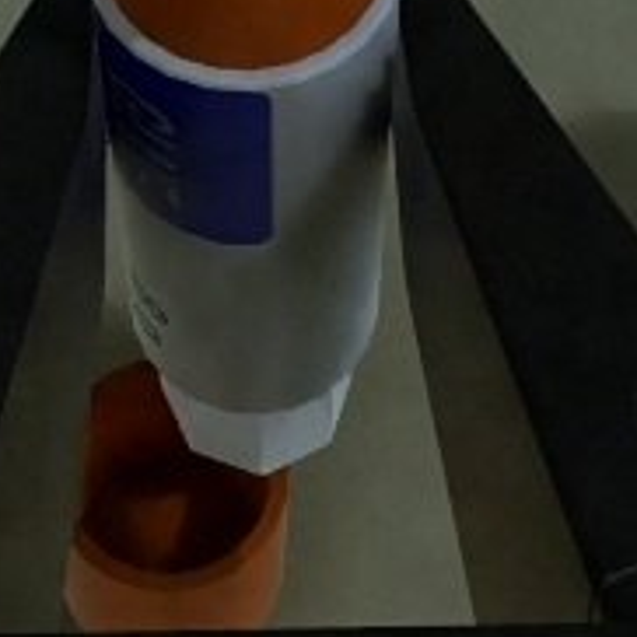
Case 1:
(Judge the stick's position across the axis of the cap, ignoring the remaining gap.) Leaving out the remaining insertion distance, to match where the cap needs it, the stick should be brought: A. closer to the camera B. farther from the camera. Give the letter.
A

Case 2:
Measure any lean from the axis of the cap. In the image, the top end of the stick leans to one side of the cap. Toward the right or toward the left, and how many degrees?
Toward the left, 2°

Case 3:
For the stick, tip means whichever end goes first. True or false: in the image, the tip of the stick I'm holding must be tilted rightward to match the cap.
False

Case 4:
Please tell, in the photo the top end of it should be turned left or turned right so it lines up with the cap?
right

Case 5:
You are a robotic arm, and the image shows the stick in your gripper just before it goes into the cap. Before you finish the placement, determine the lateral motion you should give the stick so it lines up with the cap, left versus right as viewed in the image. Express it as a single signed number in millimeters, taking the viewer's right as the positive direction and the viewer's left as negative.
-7.7 mm

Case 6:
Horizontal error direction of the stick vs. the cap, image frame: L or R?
R

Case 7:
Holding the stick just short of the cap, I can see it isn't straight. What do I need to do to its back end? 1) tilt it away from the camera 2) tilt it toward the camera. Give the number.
1
